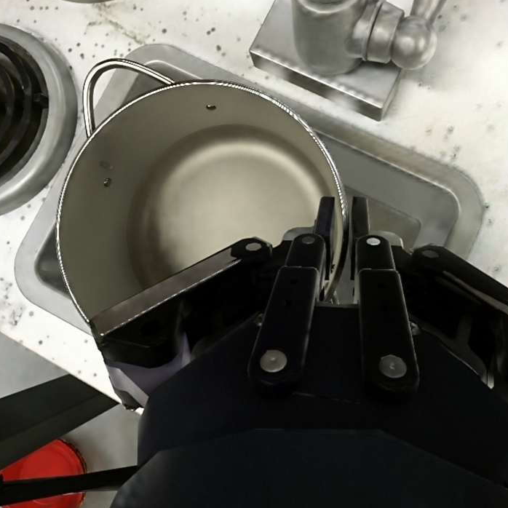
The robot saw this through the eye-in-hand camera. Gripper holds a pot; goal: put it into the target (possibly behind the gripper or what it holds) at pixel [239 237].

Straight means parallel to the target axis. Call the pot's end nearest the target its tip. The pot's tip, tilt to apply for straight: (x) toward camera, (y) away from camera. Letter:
x
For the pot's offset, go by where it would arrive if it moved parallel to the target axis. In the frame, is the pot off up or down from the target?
up
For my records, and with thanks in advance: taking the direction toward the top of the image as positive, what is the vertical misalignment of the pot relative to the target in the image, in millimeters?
+2.9 mm
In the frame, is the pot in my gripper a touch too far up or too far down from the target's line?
up
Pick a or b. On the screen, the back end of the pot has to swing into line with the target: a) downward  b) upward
b
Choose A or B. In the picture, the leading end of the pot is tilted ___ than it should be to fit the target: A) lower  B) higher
B
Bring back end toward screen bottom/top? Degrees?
Toward screen top, 4°
